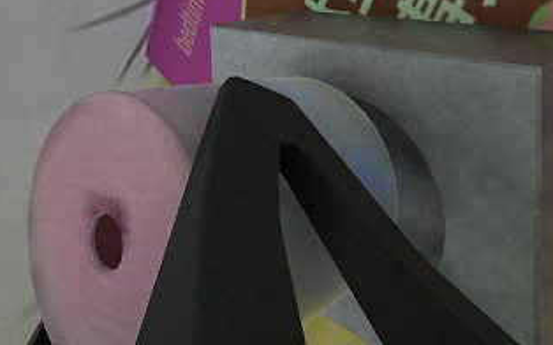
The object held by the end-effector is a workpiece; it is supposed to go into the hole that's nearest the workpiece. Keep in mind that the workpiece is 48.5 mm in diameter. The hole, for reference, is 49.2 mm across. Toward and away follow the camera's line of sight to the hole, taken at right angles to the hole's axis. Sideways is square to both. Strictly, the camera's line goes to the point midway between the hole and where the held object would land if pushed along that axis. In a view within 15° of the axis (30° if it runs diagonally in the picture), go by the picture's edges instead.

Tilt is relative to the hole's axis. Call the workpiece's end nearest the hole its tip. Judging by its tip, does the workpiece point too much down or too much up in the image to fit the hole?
down

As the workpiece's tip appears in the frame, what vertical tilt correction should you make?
Tip tilted up

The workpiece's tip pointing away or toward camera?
away

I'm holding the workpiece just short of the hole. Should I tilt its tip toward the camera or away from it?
Toward the camera.

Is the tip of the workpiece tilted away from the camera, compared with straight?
Yes

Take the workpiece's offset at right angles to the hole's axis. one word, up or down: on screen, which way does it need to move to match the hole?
down

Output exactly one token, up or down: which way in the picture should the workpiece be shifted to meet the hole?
down

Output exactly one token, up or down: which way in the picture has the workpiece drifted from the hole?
up
